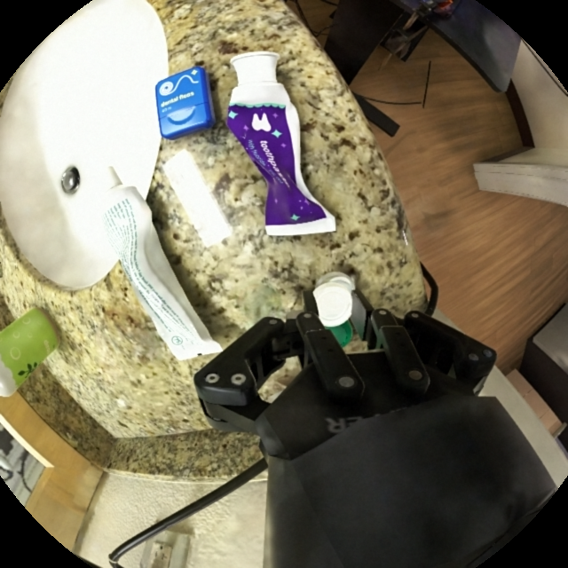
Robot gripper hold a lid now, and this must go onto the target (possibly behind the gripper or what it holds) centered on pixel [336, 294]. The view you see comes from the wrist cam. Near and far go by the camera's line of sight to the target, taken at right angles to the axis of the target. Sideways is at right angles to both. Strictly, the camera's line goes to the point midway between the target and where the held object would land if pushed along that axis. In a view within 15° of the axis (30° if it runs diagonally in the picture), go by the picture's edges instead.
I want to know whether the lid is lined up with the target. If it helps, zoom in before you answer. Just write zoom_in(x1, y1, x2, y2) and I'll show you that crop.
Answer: zoom_in(280, 250, 380, 350)
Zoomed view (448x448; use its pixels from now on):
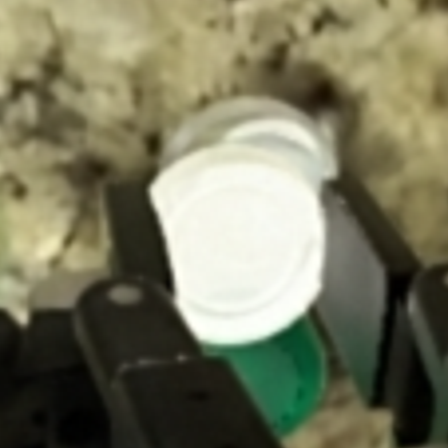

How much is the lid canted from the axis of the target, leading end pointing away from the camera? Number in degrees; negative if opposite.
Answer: +5

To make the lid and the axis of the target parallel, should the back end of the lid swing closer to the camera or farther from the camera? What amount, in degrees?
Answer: Farther, 5°

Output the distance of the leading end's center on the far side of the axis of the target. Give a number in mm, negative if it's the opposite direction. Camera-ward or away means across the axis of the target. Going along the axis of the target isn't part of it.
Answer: 0.0

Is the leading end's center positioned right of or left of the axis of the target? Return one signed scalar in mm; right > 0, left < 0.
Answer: -6.8

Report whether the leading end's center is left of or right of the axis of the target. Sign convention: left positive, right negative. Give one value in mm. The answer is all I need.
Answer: +6.8
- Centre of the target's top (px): [256, 200]
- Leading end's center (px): [228, 238]
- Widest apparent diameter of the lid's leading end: 193 px
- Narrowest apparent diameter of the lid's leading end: 176 px
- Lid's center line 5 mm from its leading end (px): [233, 250]
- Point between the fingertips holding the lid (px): [229, 232]
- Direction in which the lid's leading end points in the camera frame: [0.02, -0.31, 0.95]
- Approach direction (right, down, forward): [0.00, -0.38, 0.92]
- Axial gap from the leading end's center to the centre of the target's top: 7.8 mm
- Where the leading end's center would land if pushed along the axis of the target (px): [220, 217]
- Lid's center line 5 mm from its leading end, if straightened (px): [234, 252]
